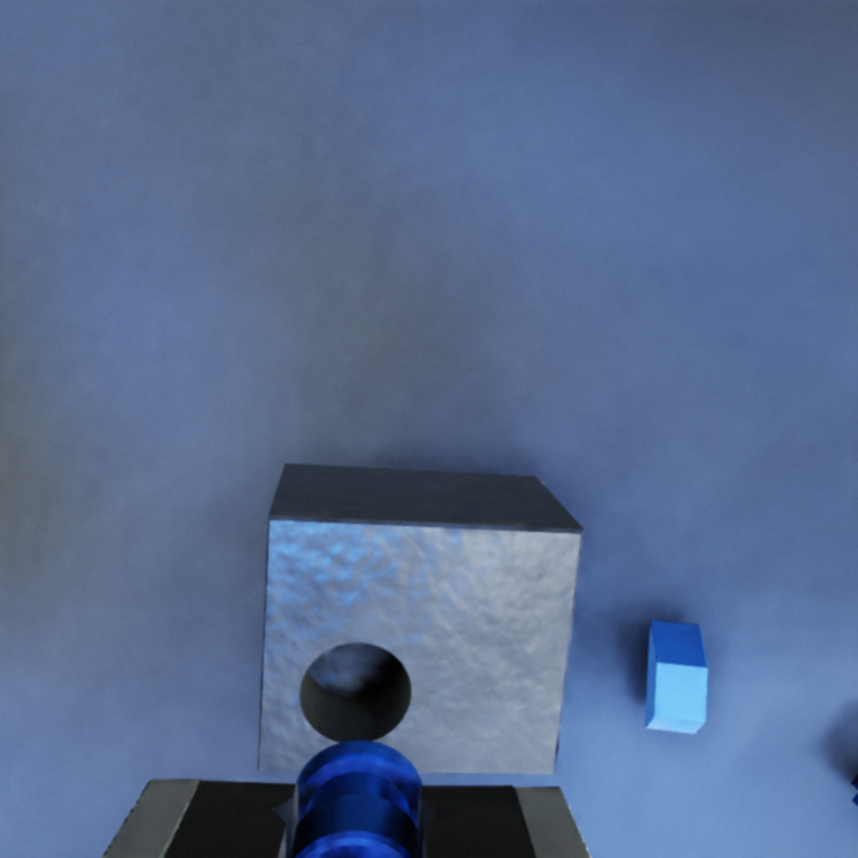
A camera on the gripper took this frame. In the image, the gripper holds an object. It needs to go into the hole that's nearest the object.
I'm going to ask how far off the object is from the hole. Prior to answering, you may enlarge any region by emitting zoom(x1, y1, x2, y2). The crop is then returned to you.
zoom(150, 488, 520, 858)
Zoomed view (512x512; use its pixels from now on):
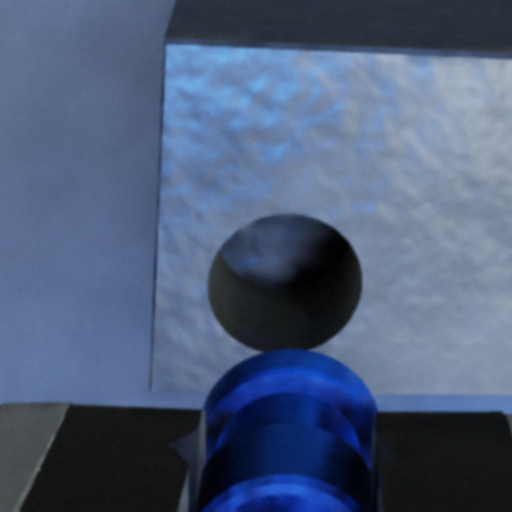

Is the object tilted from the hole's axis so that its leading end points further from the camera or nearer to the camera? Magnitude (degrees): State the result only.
Further, 1°

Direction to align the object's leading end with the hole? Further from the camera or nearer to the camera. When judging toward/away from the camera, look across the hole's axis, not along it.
Further

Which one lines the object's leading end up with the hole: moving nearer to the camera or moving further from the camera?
Further
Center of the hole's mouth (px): (285, 285)
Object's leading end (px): (290, 426)
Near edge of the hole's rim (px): (283, 213)
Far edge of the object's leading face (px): (291, 506)
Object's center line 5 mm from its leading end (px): (287, 466)
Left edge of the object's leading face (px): (199, 429)
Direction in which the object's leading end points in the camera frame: [-0.04, -0.18, 0.98]
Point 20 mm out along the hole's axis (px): (287, 401)
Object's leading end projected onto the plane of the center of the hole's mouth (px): (286, 271)
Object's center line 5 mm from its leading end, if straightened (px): (291, 466)
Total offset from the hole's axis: 1.6 mm
